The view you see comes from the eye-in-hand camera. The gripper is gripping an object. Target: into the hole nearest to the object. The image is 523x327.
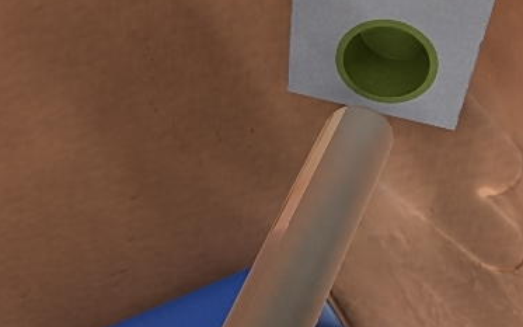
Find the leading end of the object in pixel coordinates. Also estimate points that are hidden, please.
[360, 130]
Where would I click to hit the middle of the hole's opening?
[385, 63]
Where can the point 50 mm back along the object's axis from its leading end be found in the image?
[295, 270]
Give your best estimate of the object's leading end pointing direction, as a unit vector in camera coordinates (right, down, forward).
[0.39, -0.77, 0.50]
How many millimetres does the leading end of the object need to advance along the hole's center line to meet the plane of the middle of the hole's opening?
23.4 mm
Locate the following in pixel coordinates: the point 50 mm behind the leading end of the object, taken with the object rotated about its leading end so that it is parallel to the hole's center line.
[302, 286]
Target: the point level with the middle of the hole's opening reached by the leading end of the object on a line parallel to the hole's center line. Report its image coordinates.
[383, 68]
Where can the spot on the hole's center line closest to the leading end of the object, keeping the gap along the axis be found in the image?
[362, 126]
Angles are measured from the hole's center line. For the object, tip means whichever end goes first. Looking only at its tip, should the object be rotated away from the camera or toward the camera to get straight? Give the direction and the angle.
Toward the camera, 5.4°
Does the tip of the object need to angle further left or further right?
Further left
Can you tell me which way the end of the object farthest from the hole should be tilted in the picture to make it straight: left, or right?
Right
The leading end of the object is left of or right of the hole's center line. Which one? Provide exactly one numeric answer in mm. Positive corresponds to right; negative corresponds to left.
0.0
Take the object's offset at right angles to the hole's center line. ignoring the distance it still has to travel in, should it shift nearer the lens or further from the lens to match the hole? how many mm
nearer the lens, 1.8 mm
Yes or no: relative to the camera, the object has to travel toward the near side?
Yes
